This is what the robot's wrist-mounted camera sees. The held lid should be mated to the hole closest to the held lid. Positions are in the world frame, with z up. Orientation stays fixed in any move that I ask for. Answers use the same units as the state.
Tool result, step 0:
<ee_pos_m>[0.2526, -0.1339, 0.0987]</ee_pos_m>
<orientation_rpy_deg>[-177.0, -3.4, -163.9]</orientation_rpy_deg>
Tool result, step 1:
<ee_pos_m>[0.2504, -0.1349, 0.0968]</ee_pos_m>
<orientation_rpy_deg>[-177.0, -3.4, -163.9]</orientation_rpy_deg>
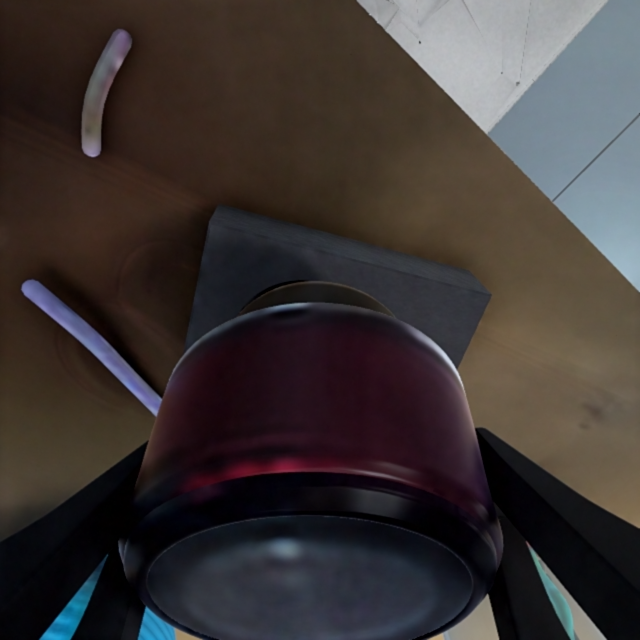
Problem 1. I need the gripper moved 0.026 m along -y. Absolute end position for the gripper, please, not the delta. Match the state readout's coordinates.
[0.2504, -0.1609, 0.0968]

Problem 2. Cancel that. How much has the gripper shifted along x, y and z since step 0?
[-0.0022, -0.0010, -0.0019]

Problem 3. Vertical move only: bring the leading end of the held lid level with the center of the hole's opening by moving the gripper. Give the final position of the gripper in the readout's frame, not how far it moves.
[0.2504, -0.1349, 0.0587]
